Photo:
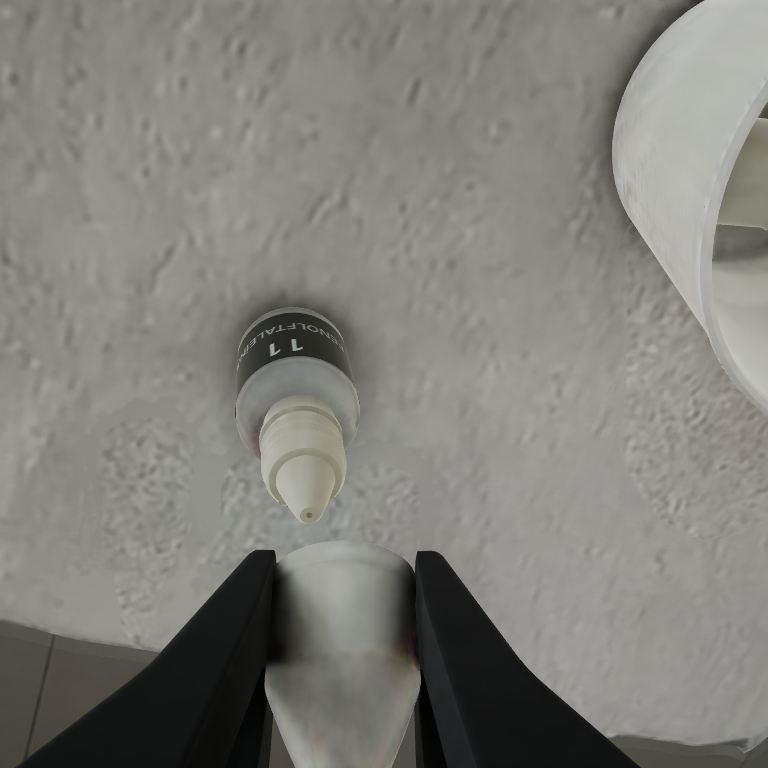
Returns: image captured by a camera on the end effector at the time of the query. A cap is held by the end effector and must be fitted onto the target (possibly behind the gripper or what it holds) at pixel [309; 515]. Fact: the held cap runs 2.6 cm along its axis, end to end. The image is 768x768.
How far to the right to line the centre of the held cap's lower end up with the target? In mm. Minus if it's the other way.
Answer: -4
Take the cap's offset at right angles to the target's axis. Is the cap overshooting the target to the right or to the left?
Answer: right
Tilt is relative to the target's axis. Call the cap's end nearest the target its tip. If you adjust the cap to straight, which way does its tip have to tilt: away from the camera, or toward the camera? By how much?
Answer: Away from the camera, 18 degrees
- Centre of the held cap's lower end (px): (341, 582)
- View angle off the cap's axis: 58°
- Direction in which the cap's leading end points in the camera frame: [-0.05, -0.71, 0.71]
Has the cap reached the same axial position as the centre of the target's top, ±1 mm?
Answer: No
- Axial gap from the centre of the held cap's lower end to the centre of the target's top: 15 mm
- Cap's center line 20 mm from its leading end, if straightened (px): (353, 701)
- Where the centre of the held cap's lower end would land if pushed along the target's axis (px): (335, 513)
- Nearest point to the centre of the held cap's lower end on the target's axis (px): (312, 584)
